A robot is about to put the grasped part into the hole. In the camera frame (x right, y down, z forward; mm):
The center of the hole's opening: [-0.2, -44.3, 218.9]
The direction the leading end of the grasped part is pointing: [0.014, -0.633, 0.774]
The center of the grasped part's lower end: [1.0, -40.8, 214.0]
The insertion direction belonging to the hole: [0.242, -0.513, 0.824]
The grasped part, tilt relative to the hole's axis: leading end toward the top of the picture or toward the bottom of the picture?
Up
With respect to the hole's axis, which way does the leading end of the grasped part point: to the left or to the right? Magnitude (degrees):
13.1° left
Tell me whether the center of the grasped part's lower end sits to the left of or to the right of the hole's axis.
Right
